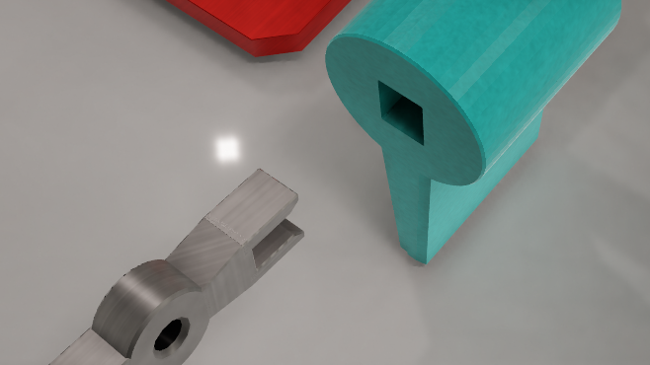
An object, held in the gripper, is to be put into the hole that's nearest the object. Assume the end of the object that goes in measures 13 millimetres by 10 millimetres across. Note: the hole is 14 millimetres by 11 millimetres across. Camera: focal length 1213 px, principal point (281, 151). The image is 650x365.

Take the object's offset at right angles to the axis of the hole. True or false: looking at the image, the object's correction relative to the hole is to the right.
True

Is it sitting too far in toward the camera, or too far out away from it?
Too far in toward the camera

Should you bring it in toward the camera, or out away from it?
Out away from it

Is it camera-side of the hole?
Yes.

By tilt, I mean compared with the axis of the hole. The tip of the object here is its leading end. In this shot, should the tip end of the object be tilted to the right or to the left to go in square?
It should be tilted to the left.

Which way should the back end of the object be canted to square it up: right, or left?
It should be canted right.

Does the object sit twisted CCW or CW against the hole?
It sits twisted 4° CCW.

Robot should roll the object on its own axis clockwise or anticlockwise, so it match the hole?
clockwise

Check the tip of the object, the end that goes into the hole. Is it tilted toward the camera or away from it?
Away from it

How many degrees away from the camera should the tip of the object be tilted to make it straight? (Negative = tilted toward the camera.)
-5°
